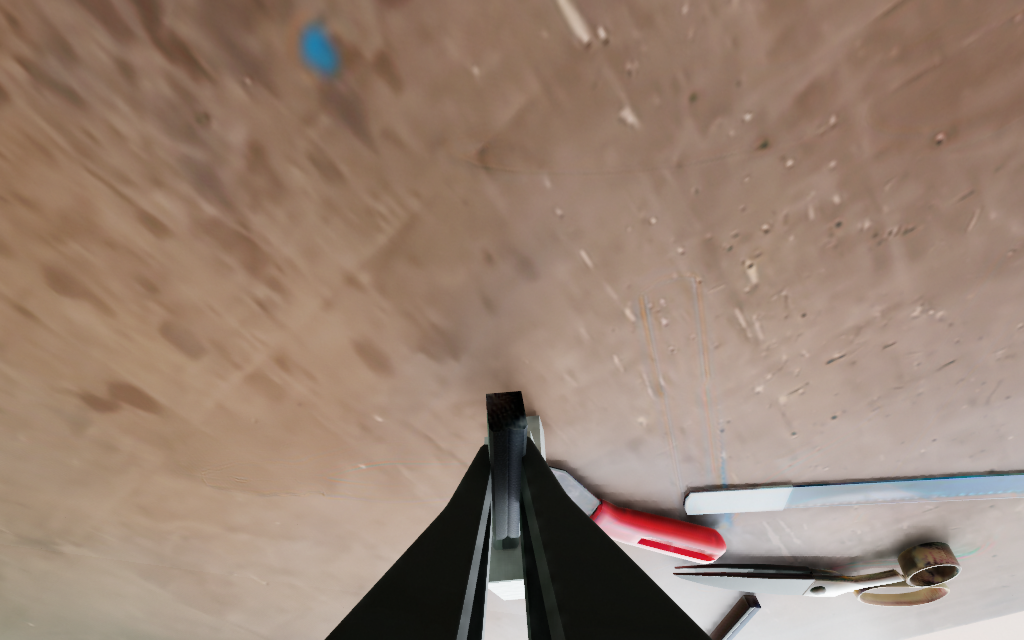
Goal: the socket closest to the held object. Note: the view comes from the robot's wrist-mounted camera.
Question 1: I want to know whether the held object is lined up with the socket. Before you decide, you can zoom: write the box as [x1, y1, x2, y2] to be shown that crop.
[410, 430, 590, 610]
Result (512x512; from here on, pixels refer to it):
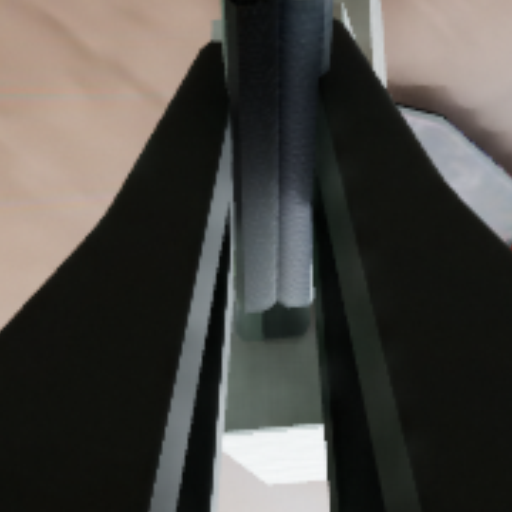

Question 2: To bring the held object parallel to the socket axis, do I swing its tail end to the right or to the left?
Left

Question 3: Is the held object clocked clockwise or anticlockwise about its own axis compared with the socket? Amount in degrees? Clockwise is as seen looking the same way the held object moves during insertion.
Anticlockwise, 5 deg

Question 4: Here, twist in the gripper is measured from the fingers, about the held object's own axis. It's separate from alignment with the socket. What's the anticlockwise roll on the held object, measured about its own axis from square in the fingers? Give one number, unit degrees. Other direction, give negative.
6

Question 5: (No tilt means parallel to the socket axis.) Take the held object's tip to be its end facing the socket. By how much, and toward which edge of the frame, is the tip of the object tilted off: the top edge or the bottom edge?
7° toward the bottom edge

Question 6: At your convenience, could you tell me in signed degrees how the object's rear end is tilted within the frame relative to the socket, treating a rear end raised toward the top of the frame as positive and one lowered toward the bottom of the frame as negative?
+7°

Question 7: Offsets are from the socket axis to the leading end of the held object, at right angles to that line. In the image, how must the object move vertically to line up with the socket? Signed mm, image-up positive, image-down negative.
+2 mm

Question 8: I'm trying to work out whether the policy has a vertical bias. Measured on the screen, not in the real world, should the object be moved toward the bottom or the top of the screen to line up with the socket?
Top

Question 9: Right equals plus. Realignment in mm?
-4 mm

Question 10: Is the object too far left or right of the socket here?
right

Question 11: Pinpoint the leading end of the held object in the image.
(272,256)

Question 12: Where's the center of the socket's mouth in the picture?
(271,284)

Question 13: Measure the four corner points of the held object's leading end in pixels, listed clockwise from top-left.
(229,211), (303,202), (317,304), (237,314)

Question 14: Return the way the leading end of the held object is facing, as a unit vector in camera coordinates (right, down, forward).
[-0.02, 0.79, 0.62]

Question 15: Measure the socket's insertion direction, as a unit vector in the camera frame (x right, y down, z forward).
[0.19, 0.69, 0.70]

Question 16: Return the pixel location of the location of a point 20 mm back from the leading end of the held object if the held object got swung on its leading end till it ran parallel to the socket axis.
(233,198)

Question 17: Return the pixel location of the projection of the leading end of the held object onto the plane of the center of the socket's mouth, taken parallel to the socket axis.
(303,303)

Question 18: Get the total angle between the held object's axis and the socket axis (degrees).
14 deg
